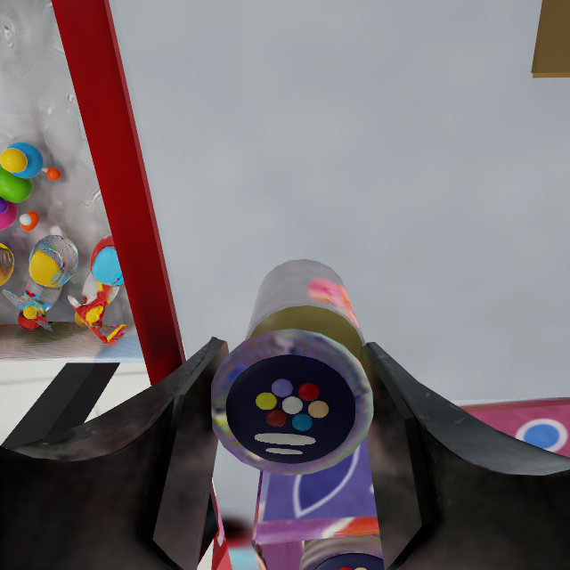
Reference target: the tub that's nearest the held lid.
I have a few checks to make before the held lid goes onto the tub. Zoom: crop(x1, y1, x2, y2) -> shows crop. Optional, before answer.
crop(170, 280, 420, 530)
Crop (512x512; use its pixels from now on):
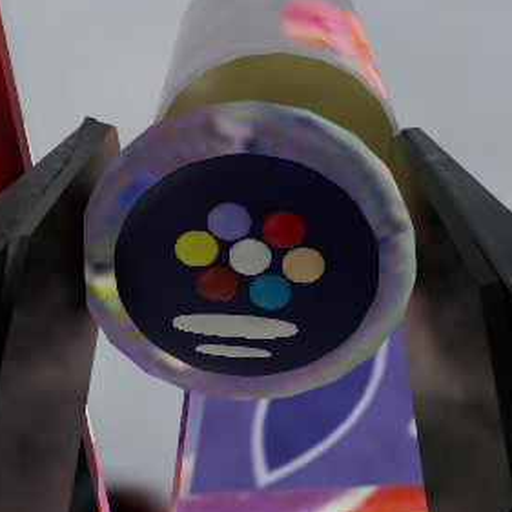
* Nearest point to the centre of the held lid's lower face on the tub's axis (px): x=278, y=258
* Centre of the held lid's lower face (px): x=246, y=247
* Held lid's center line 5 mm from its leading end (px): x=246, y=269
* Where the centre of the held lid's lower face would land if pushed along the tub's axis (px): x=247, y=150
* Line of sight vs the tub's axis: 35°
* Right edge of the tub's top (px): x=357, y=159
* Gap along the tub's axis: 25.0 mm
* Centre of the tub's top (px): x=274, y=160
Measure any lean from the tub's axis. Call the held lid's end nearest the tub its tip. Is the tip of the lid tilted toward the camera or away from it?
away
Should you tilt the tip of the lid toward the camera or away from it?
toward
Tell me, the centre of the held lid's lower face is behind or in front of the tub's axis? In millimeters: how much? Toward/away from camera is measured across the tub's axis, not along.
In front, 2.1 mm
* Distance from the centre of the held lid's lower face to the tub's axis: 5.1 mm
